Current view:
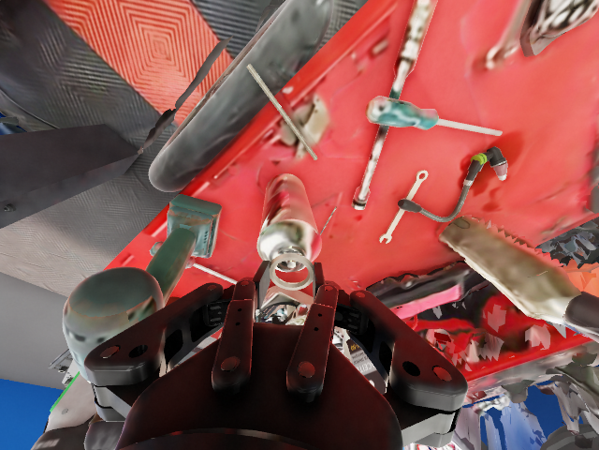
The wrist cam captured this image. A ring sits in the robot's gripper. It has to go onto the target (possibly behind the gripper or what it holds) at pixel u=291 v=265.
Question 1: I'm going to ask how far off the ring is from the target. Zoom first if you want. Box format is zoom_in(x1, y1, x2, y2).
zoom_in(240, 210, 340, 310)
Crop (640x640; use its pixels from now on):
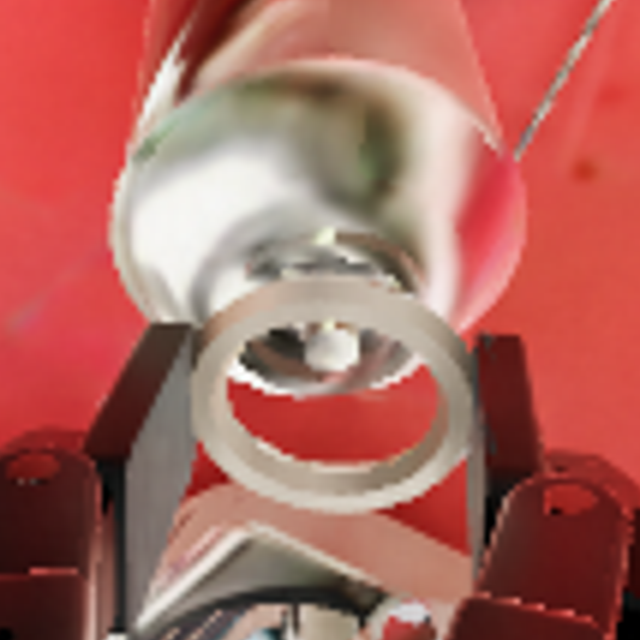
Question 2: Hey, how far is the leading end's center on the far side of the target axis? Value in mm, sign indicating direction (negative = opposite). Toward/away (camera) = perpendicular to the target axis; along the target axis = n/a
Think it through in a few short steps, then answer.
Leading end at (334, 383), target at (331, 351)
Gap along the axis ≈ 5.8 mm
Pushed straight on, it lands at (331, 353)
Its miss has a component of 2.0 px away from the camera
Scale that way ≈ 5.15 px/mm
Offset = 2.0 / 5.15 = 0.4 mm
Final answer: 0.4
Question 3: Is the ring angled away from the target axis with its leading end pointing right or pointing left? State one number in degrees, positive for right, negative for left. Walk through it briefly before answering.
Leading end at (334, 383)
10 mm back along its center line: (327, 437)
If it were straight, that would be at (338, 439)
The difference has a component of 11.3 px left
At about 7.7 px/mm, that's 11.3 / 7.7 = 1.5 mm
Its rear end leans asin(1.5 / 10) = 9° that way, so its leading end points right
Final answer: 9
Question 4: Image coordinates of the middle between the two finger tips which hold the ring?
(333, 391)
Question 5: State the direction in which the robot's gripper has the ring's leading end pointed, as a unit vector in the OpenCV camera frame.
[0.05, -0.50, 0.86]
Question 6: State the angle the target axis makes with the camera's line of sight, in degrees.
44
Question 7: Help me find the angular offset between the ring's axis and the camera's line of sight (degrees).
44
